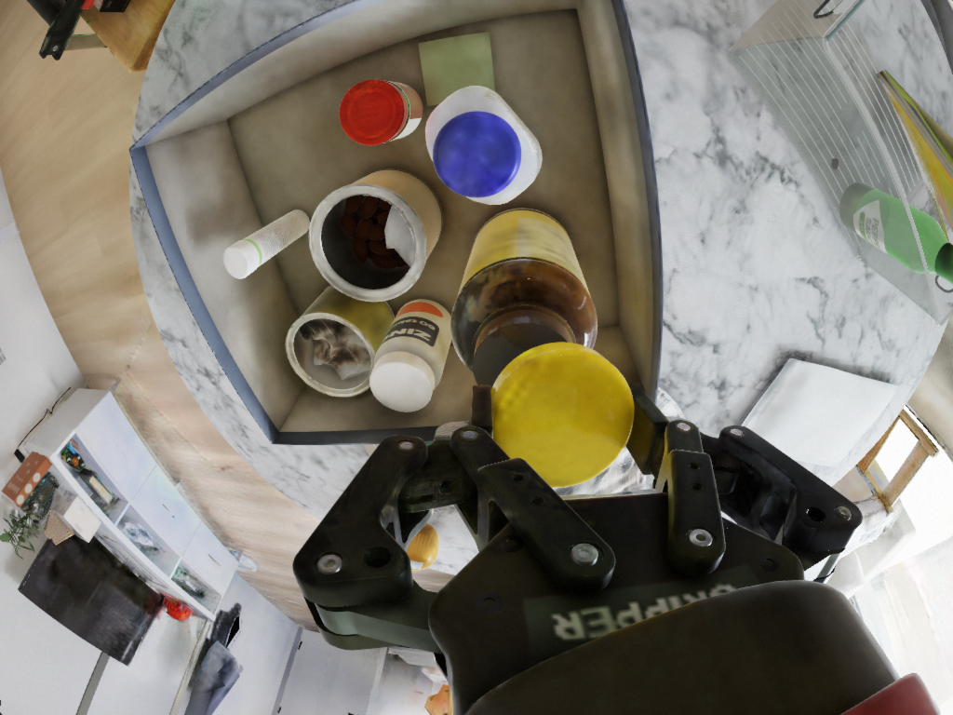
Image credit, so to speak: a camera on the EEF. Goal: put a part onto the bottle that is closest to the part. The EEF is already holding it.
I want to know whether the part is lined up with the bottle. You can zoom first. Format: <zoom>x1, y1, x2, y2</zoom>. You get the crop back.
<zoom>400, 220, 660, 480</zoom>
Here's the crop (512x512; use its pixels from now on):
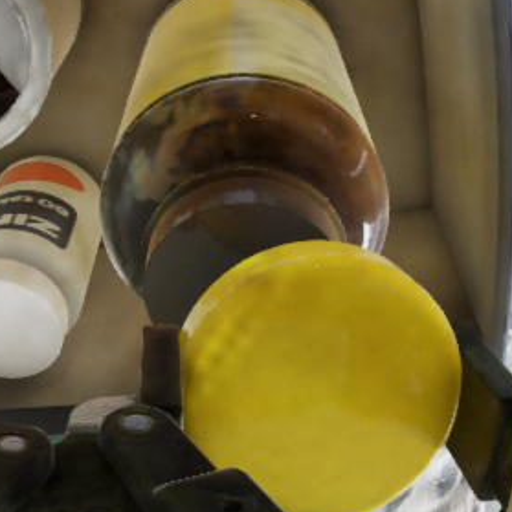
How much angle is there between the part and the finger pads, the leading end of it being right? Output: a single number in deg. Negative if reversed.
+1
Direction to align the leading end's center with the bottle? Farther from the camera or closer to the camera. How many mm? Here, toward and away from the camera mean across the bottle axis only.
3.7 mm farther
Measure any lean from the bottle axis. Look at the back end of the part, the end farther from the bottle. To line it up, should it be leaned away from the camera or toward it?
Away
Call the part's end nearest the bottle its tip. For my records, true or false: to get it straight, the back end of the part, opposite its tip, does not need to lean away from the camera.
False
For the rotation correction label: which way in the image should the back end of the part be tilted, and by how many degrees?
Left, 7°
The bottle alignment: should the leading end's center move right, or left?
left
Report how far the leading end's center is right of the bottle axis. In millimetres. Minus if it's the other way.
+13.4
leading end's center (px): (309, 375)
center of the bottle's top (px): (245, 294)
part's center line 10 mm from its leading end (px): (318, 394)
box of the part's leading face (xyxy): [171, 240, 440, 494]
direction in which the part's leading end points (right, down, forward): [0.02, -0.24, 0.97]
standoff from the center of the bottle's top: 34.7 mm
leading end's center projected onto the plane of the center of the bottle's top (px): (300, 278)
